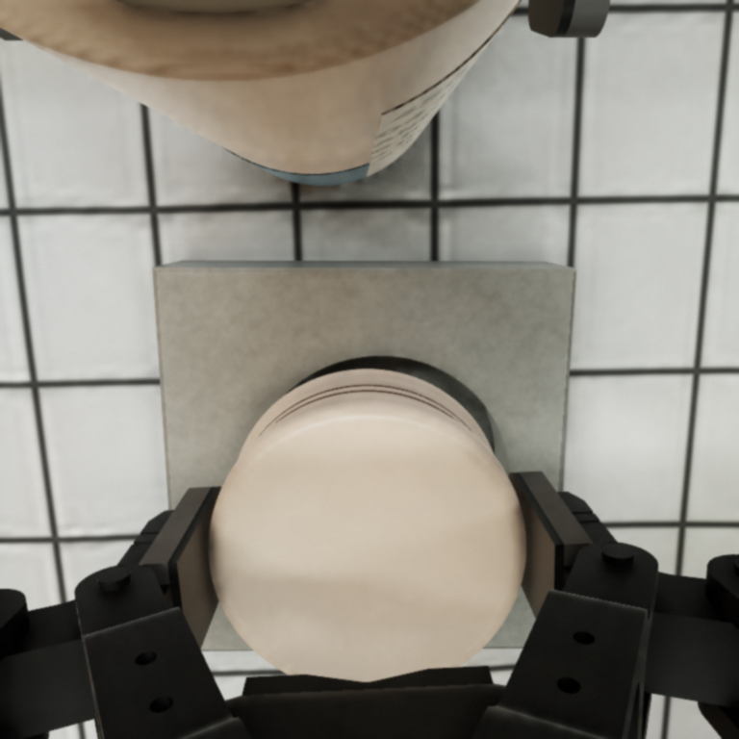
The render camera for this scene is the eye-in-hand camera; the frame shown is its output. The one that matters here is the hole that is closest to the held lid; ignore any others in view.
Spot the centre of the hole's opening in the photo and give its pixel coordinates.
[379, 483]
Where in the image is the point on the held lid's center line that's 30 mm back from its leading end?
[367, 559]
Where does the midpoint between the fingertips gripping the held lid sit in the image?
[367, 520]
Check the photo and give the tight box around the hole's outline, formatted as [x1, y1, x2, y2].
[248, 355, 508, 600]
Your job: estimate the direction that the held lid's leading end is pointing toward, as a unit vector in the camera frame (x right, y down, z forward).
[-0.01, -0.23, 0.97]
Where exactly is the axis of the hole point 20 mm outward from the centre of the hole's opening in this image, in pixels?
[382, 517]
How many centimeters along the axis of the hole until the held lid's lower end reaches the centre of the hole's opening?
0.7 cm
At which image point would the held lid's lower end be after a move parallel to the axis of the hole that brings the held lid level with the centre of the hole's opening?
[366, 485]
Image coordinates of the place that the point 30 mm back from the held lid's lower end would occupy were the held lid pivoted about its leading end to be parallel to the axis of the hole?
[369, 558]
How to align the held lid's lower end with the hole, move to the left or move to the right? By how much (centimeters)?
Right, 0.3 cm
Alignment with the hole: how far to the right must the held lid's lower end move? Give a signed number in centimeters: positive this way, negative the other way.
0.3
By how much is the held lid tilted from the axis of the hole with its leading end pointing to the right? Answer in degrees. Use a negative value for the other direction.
1
